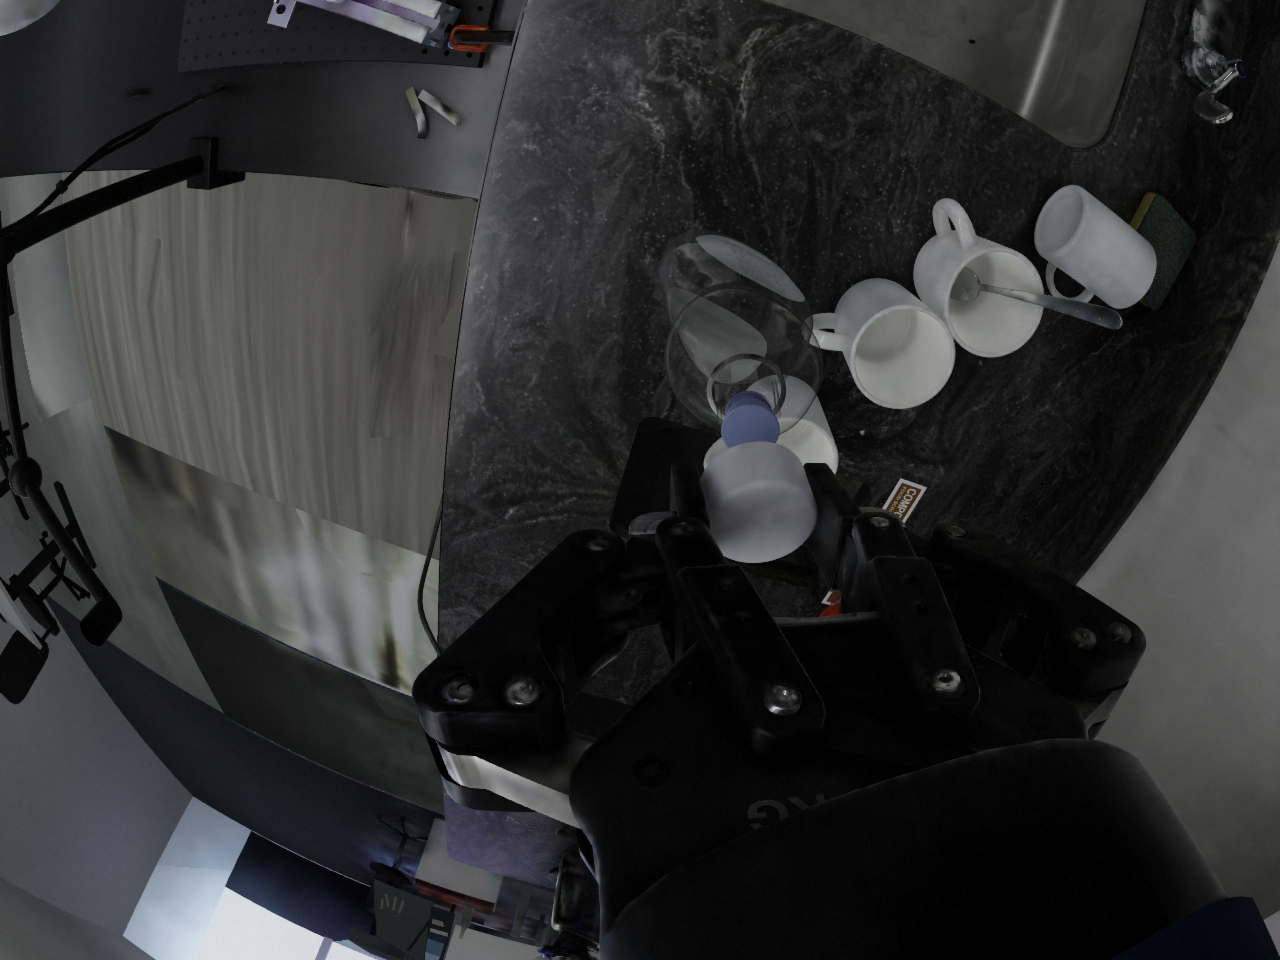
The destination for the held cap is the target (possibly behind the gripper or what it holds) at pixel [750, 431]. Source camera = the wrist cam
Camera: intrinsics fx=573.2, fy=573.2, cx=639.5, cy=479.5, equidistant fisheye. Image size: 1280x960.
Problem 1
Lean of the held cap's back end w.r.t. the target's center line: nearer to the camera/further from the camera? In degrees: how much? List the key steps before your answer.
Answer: Leading end at [752, 484]
10 mm back along its center line: [758, 507]
If it were straight, that would be at [753, 504]
The difference has a component of 3.5 px further from the camera
At about 2.87 px/mm, that's 3.5 / 2.87 = 1.2 mm
Its back end leans asin(1.2 / 10) = 7° that way, so its leading end points nearer to the camera
So: 7° further
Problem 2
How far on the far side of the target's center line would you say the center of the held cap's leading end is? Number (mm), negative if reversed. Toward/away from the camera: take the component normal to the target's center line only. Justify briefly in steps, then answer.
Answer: Leading end at [752, 484], target at [750, 431]
Gap along the axis ≈ 35.5 mm
Pushed straight on, it lands at [748, 427]
Its miss has a component of 4.6 px nearer to the camera
Scale that way ≈ 2.52 px/mm
Offset = 4.6 / 2.52 = 1.8 mm
So: -1.8
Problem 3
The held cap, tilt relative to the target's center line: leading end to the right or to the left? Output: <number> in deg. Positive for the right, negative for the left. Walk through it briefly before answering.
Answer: Leading end at [752, 484]
10 mm back along its center line: [758, 507]
If it were straight, that would be at [753, 504]
The difference has a component of 4.8 px to the right
At about 3.54 px/mm, that's 4.8 / 3.54 = 1.4 mm
Its back end leans asin(1.4 / 10) = 8° that way, so its leading end points to the left
So: -8
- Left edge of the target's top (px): [720, 433]
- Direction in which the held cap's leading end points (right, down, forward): [-0.02, -0.64, 0.77]
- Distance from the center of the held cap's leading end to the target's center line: 1.9 mm
